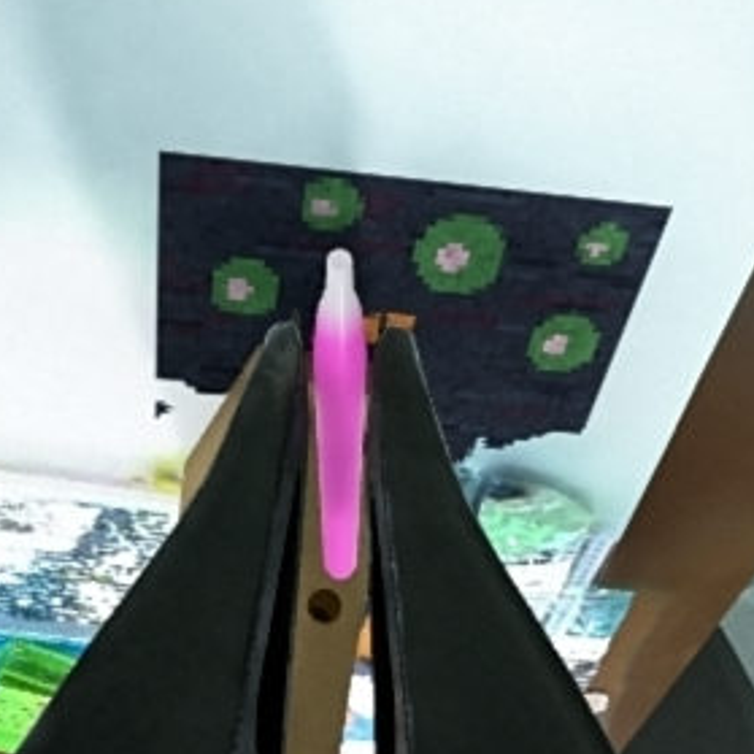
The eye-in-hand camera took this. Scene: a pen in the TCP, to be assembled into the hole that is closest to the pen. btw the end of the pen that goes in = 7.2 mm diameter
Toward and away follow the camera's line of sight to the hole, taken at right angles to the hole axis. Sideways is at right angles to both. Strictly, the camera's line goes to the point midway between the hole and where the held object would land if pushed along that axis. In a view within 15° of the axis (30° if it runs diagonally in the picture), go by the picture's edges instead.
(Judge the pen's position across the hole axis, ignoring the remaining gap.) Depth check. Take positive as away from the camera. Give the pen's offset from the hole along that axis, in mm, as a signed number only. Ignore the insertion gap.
+2

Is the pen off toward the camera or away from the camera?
away from the camera

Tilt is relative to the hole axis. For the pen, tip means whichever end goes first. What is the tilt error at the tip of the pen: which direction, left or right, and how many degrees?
Right, 8.0°

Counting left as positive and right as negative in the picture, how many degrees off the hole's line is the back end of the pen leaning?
8.0°

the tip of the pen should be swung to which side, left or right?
left

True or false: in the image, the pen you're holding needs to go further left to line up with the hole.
False

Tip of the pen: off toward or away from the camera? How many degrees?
Away, 6.2°

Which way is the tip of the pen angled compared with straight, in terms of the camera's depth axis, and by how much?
Away from the camera, 6.2°
